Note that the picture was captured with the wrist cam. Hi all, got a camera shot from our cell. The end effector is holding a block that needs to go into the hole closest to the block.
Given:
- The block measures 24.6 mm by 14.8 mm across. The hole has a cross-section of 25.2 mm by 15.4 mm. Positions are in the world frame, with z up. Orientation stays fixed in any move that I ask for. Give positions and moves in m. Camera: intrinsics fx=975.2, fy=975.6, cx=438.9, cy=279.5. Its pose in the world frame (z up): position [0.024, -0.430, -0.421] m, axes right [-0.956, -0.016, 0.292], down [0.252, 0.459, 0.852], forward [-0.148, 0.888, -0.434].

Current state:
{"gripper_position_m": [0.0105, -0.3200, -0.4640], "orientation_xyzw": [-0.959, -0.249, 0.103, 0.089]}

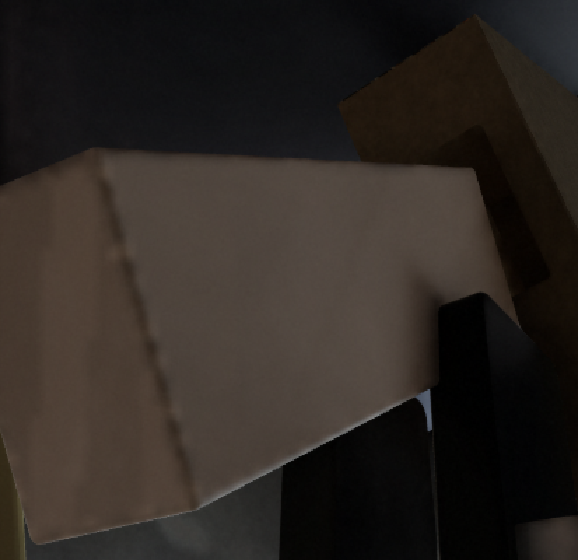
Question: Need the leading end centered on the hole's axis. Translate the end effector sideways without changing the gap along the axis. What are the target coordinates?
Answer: [0.0086, -0.3228, -0.4702]
